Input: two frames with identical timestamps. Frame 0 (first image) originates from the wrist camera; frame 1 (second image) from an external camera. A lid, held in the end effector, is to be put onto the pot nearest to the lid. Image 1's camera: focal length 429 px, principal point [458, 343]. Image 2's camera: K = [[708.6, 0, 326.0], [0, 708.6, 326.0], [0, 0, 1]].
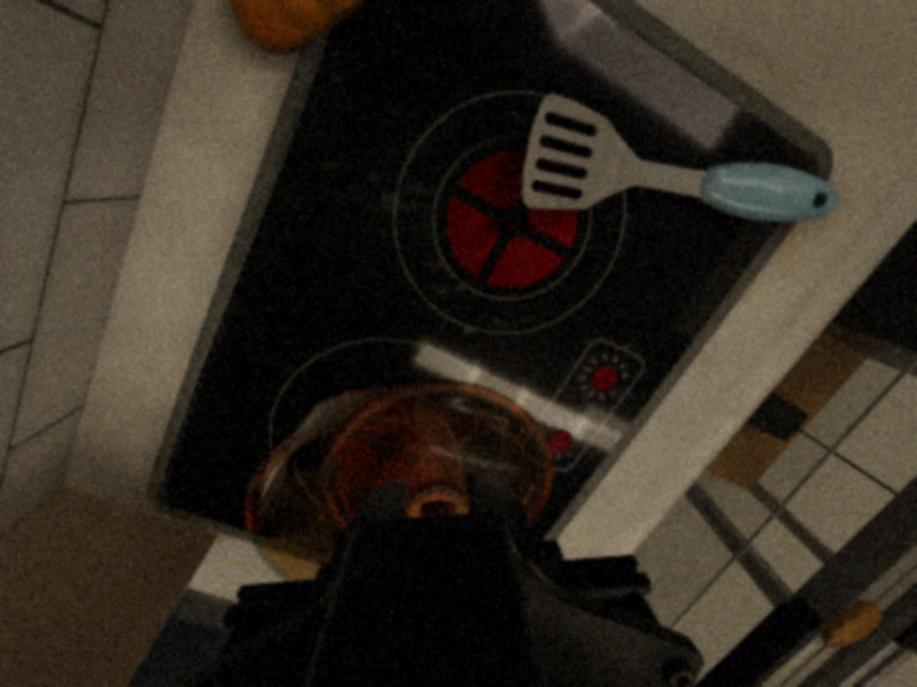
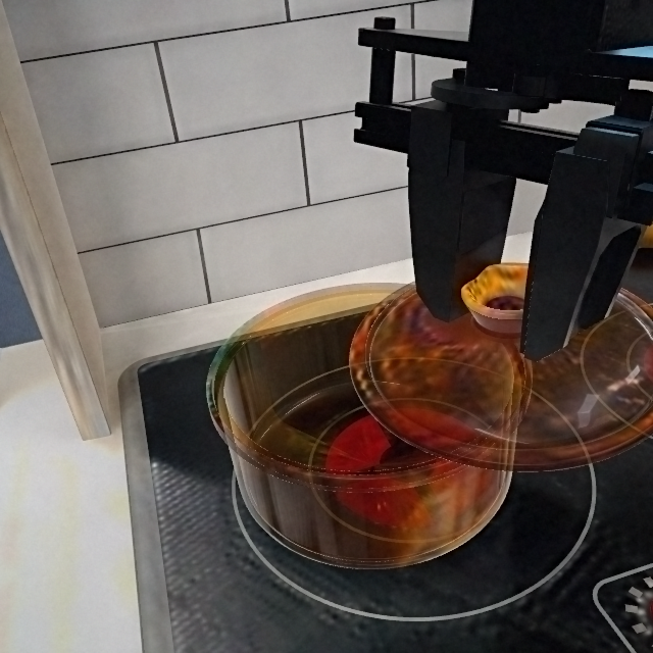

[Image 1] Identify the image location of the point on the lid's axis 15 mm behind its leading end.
[439, 510]
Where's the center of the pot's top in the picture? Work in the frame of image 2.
[366, 367]
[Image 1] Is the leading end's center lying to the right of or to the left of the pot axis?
right
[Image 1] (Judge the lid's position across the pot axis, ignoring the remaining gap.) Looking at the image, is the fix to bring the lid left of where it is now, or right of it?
The fix is to bring it left.
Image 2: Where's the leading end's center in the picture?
[508, 353]
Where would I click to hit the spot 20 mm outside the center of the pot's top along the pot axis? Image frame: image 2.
[361, 305]
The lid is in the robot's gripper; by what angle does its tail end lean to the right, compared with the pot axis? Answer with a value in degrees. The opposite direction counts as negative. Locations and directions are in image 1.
1
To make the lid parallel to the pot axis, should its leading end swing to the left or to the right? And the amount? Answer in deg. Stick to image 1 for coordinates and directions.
right, 1°
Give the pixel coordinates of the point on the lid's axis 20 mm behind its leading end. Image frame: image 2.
[510, 289]
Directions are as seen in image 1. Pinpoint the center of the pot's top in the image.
[362, 520]
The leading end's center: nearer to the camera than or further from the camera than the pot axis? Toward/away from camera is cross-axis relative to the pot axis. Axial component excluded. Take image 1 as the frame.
nearer
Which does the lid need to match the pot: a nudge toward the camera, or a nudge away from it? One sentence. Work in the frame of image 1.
It needs a nudge away from the camera.
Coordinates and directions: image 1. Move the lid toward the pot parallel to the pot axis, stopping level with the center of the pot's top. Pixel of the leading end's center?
[438, 469]
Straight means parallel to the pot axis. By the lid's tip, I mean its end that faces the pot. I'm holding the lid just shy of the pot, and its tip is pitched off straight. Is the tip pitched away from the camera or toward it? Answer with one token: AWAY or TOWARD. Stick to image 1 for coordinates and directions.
TOWARD
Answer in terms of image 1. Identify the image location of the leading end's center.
[439, 479]
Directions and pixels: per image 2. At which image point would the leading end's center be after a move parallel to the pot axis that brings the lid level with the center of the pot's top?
[507, 369]
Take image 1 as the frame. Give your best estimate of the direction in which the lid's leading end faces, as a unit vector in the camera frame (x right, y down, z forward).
[-0.06, -0.40, 0.91]
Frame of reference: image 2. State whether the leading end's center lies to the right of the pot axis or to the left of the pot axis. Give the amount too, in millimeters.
right, 37.7 mm
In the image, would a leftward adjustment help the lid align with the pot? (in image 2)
Yes
